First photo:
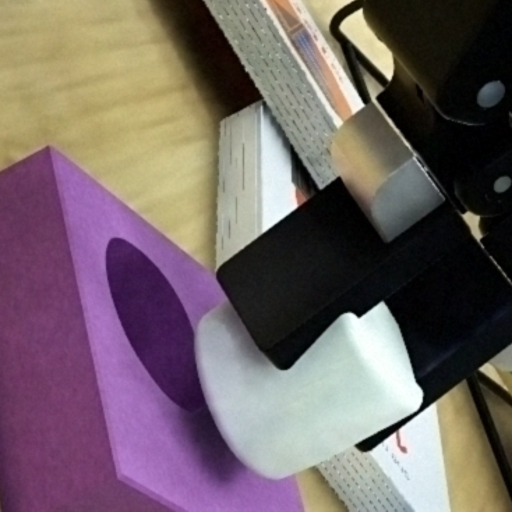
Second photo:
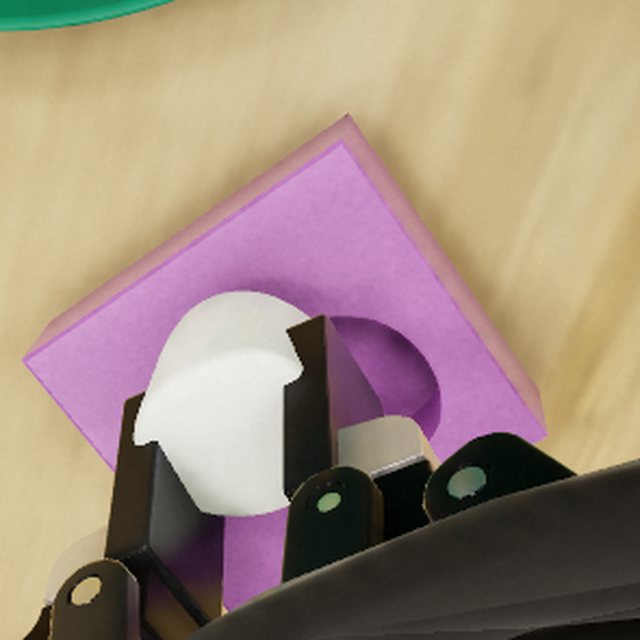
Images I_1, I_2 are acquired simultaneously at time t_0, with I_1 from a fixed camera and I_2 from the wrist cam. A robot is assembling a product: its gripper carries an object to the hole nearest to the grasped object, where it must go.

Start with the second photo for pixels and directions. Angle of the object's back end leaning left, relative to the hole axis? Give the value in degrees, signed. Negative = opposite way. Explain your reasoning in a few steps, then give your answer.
Leading end at (256, 363)
20 mm back along its center line: (240, 413)
If it were straight, that would be at (241, 412)
The difference has a component of 0.7 px left
At about 6.5 px/mm, that's 0.7 / 6.5 = 0.1 mm
Its back end leans asin(0.1 / 20) = 0° that way
Answer: 0
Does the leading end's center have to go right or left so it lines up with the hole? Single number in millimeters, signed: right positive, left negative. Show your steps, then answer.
Leading end at (256, 363), hole at (349, 396)
Gap along the axis ≈ 6.1 mm
Pushed straight in, it lands at (261, 349)
Its miss has a component of 96.1 px left
Scale that way ≈ 5.79 px/mm
Offset = 96.1 / 5.79 = 16.6 mm
Answer: 16.6
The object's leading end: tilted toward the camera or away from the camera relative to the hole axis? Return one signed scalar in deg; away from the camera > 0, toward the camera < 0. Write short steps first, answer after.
If it were straight, the object would be seen about 23° from end-on
It's seen about 24° from end-on
Its back end leans 24 - 23 = 1° away from the camera, so its leading end points toward the camera
Answer: -1
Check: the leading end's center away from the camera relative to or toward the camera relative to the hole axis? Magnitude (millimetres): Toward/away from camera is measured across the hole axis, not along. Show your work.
The second photo: leading end at (256, 363), hole at (349, 396)
The first photo: leading end at (230, 403), hole at (156, 323)
Let g be the gap along the axis, d the offset away from the second photo's camera, and s the offset to the right in the second photo
s ≈ -16.6 mm
In the second photo it looks -3.6 mm out along the axis: 0.41 g + 0.91 d + 0.08 s = -3.6
In the first photo it looks 4.9 mm out along the axis: 0.94 g + 0.35 d - 0.06 s = 4.9
Solving: g = 6.1 mm, d = -5.2 mm
Answer: toward, 5.2 mm
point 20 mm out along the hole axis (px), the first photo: (258, 272)
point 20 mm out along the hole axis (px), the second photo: (343, 446)
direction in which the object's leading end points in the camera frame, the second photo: [0.14, -0.43, 0.89]
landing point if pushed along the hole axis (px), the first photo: (198, 418)
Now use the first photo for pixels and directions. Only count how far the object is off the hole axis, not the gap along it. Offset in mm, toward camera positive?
1.8 mm
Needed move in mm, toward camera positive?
-1.8 mm
